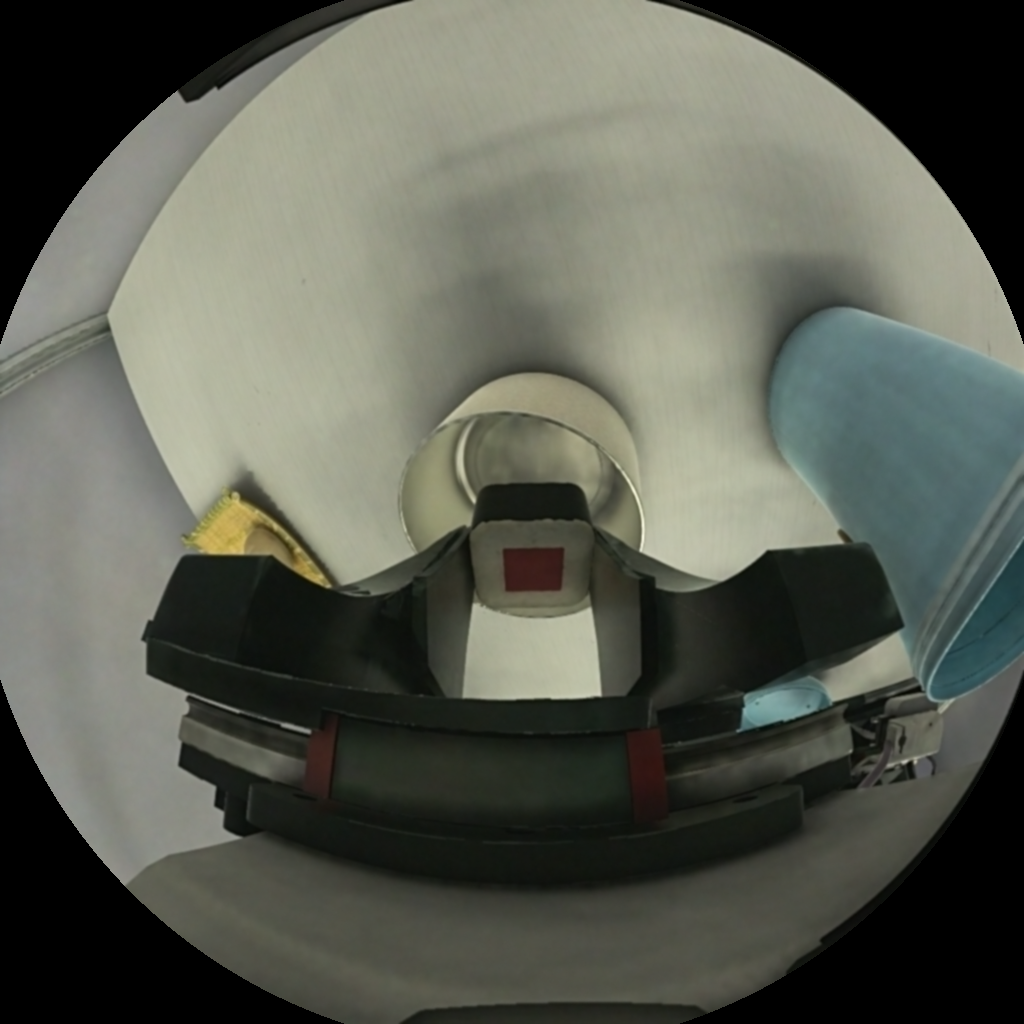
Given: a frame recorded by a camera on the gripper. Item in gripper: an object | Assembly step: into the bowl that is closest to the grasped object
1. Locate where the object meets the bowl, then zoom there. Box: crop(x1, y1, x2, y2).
crop(280, 290, 800, 810)
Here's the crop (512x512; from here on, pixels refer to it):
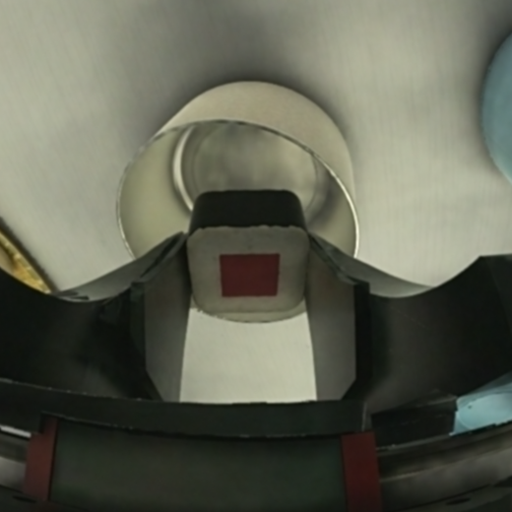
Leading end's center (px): [247, 233]
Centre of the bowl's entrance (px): [230, 241]
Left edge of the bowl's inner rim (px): [118, 202]
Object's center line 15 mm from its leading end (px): [248, 257]
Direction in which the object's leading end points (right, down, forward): [0.02, -0.56, 0.83]
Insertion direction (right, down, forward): [0.23, -0.56, 0.80]
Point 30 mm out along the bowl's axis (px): [213, 287]
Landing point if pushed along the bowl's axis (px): [251, 220]
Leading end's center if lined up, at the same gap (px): [225, 253]
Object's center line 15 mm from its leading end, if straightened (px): [239, 256]

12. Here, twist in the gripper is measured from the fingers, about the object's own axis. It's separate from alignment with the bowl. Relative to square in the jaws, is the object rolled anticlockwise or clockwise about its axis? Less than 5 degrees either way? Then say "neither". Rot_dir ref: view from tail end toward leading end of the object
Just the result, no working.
neither

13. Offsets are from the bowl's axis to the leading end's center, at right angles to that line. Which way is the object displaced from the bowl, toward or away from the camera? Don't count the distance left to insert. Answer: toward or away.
toward

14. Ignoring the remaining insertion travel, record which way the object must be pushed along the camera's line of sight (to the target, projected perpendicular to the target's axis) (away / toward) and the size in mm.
Away, 14.6 mm

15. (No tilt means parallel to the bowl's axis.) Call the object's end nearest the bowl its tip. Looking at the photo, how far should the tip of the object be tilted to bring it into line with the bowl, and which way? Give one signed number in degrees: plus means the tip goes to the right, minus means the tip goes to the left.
11°

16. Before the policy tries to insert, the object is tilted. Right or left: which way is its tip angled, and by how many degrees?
Left, 11 degrees

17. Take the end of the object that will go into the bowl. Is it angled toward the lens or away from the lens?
Away from the lens

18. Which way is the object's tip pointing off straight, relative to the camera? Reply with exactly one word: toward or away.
away

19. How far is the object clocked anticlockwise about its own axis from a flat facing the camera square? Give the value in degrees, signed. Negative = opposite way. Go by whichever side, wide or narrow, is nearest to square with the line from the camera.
-1
